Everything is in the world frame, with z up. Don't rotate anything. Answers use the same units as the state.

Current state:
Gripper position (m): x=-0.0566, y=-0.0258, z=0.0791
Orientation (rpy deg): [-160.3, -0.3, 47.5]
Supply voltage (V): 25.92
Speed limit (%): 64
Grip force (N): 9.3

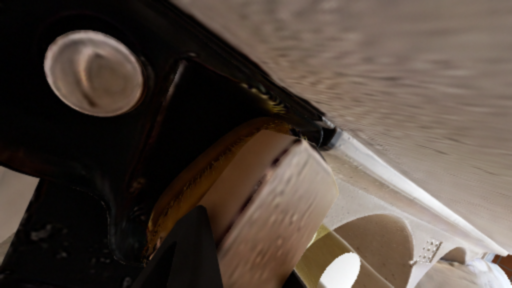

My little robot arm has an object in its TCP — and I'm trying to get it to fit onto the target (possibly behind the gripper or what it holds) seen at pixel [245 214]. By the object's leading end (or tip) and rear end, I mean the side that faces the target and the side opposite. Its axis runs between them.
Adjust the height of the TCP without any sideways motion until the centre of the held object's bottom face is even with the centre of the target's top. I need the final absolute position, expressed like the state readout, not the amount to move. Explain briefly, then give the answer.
Now at x=-0.0566, y=-0.0258, z=0.0791
Move by x=0.0000, y=0.0000, z=-0.0057
x: -0.0566 + 0.0000 = -0.0566
y: -0.0258 + 0.0000 = -0.0258
z: 0.0791 - 0.0057 = 0.0734
Answer: x=-0.0566, y=-0.0258, z=0.0734
